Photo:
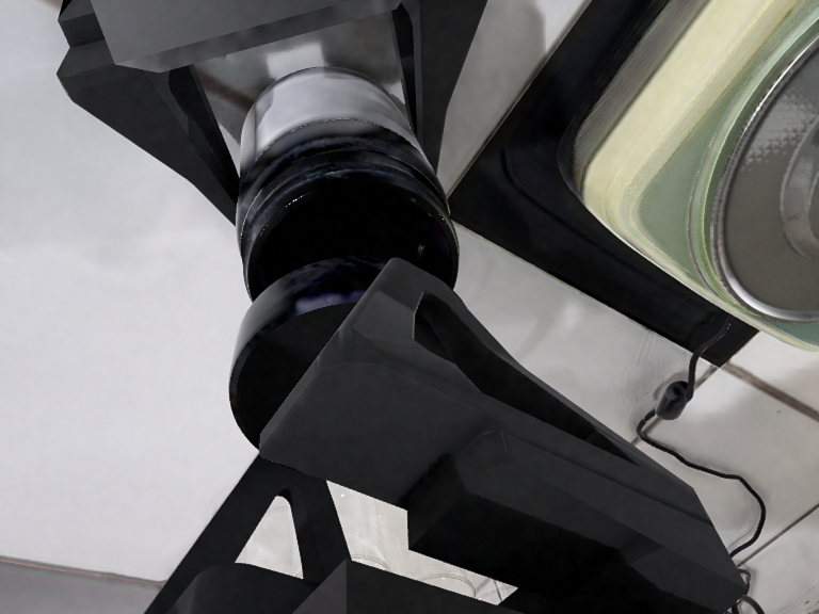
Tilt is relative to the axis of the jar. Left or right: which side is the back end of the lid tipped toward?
Left

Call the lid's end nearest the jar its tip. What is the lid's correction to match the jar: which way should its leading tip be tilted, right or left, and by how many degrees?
Left, 6 degrees

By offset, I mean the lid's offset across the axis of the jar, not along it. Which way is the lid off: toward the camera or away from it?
Away from the camera, 17.1 mm.

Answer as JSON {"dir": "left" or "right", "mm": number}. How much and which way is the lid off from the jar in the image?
{"dir": "left", "mm": 4.1}

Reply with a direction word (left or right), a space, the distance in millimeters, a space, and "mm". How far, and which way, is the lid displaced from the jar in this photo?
left 4.1 mm

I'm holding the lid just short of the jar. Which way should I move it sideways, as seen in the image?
Right.
